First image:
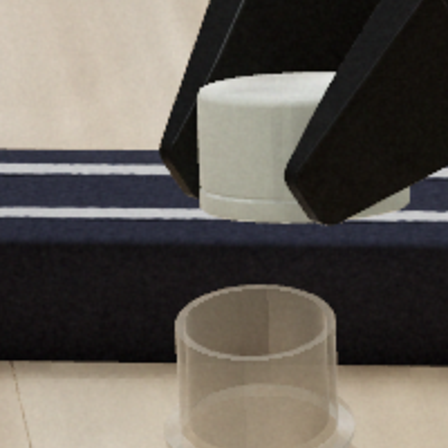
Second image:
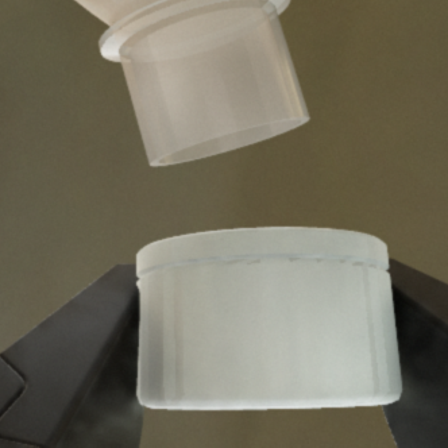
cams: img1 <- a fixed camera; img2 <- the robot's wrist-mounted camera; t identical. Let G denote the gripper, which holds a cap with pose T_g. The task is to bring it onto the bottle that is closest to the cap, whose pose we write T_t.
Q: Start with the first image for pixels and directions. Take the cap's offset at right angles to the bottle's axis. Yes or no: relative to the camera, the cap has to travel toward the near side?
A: Yes
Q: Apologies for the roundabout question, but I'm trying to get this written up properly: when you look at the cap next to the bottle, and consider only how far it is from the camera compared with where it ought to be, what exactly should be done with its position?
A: Move it closer to the camera
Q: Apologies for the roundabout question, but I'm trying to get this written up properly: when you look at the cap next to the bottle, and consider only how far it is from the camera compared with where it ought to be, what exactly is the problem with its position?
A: It's too far from the camera
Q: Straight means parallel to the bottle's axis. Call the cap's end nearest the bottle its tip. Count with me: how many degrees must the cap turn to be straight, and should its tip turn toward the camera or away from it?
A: 18 degrees, away from the camera.
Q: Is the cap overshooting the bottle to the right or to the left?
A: right
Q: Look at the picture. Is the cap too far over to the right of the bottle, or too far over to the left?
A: right
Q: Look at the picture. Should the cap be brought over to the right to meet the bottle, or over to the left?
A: left
